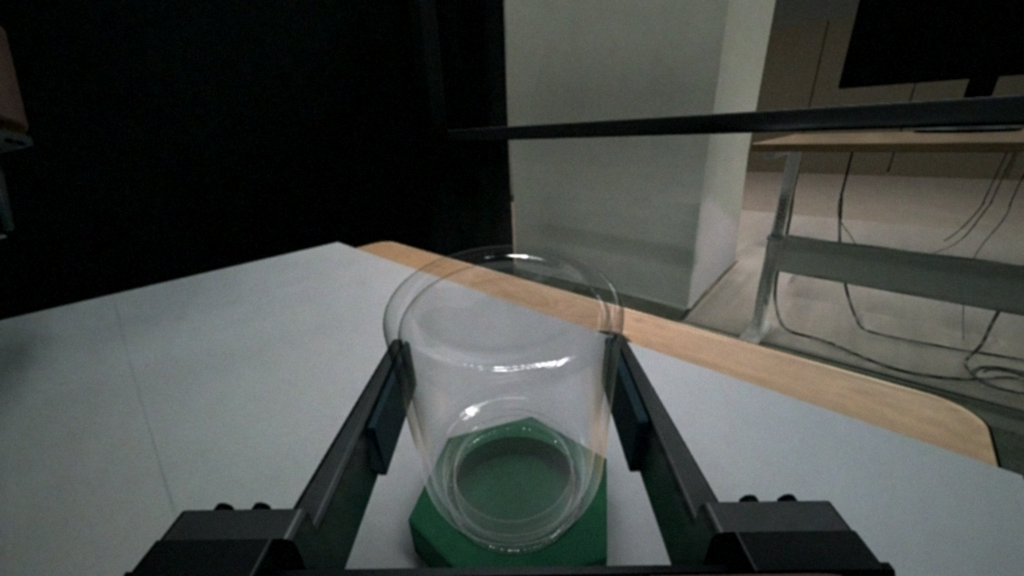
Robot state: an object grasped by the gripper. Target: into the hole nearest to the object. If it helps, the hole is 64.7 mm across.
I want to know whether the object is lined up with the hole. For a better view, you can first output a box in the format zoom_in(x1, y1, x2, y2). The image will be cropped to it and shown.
zoom_in(200, 86, 690, 576)
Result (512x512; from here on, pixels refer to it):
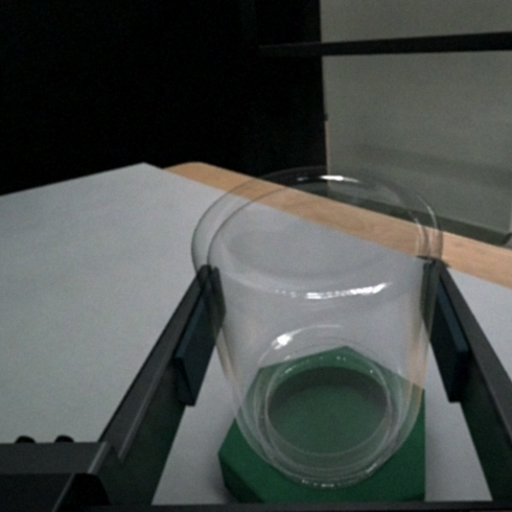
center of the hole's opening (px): (328, 418)
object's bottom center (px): (328, 412)
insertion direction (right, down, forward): [0.04, 0.92, 0.38]
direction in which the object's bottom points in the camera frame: [0.04, 0.85, 0.53]
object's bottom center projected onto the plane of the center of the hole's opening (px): (329, 427)
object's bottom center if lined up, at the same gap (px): (327, 403)
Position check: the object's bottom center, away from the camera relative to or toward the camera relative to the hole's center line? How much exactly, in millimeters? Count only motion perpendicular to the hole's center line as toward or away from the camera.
4.9 mm toward
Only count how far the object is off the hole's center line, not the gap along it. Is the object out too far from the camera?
No
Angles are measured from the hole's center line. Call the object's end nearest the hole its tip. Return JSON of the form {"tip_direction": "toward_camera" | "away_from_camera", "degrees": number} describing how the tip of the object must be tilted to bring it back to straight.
{"tip_direction": "toward_camera", "degrees": 9}
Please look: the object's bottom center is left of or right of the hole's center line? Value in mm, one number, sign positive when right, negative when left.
0.2
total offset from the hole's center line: 4.9 mm
